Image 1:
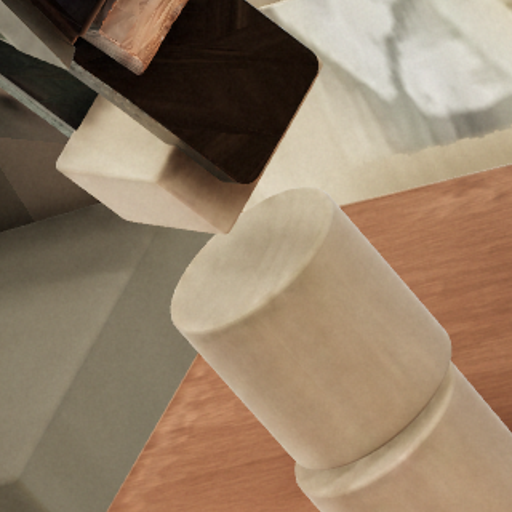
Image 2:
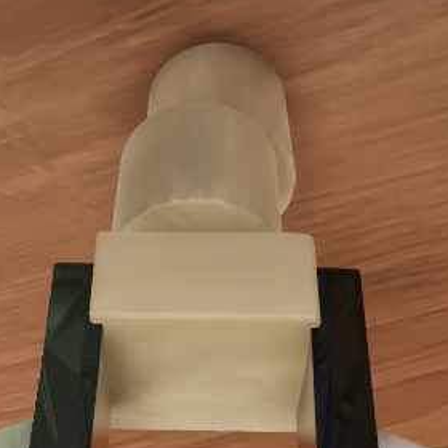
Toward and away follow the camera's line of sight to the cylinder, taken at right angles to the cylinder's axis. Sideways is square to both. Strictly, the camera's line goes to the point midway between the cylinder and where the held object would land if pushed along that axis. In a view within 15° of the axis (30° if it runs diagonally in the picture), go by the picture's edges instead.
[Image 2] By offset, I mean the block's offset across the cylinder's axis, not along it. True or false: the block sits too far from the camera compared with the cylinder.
False
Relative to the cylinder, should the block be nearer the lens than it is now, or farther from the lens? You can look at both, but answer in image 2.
Farther
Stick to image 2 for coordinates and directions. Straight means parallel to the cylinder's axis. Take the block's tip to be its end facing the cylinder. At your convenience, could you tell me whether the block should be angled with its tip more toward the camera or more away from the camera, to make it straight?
Away
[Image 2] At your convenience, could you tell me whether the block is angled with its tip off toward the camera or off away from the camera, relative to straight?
Toward
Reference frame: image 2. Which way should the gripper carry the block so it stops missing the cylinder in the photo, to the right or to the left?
It should carry it to the left.
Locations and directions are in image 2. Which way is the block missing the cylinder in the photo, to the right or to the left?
It's missing it to the right.
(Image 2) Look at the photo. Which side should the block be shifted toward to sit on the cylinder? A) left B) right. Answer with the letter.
A
